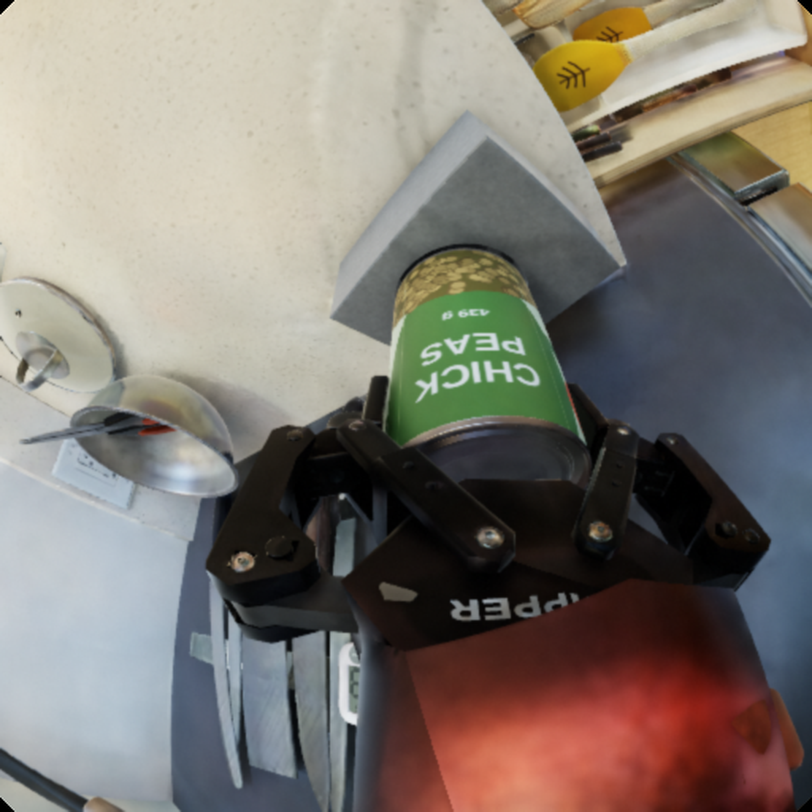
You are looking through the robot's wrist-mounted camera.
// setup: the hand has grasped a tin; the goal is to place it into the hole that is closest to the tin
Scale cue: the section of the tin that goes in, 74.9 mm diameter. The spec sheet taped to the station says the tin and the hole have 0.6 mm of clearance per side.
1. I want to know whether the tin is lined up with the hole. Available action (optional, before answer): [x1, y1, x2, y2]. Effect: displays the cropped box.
[250, 140, 660, 550]
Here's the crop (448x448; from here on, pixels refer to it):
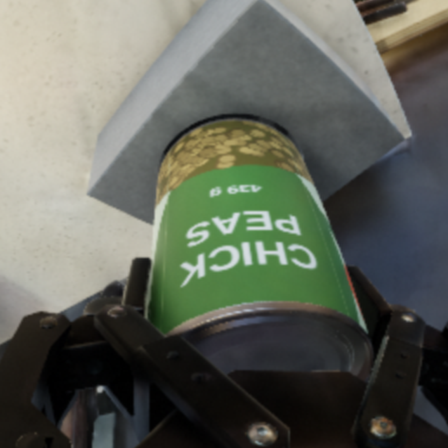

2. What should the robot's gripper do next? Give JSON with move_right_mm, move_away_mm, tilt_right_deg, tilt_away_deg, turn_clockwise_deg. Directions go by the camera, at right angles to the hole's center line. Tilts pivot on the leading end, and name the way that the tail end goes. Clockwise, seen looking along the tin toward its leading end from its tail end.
{"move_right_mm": 0.4, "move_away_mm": 0.3, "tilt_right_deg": 0, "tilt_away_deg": 8, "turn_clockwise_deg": 0}
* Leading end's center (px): (232, 185)
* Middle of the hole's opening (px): (232, 176)
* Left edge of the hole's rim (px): (159, 188)
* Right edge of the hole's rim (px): (304, 165)
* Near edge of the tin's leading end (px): (220, 119)
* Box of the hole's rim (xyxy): [157, 114, 304, 226]
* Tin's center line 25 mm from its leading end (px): (237, 215)
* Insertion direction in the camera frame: [-0.01, -0.82, 0.57]
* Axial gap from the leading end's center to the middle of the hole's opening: 7 mm
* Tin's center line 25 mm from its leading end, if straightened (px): (238, 220)
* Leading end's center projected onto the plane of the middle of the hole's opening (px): (231, 175)
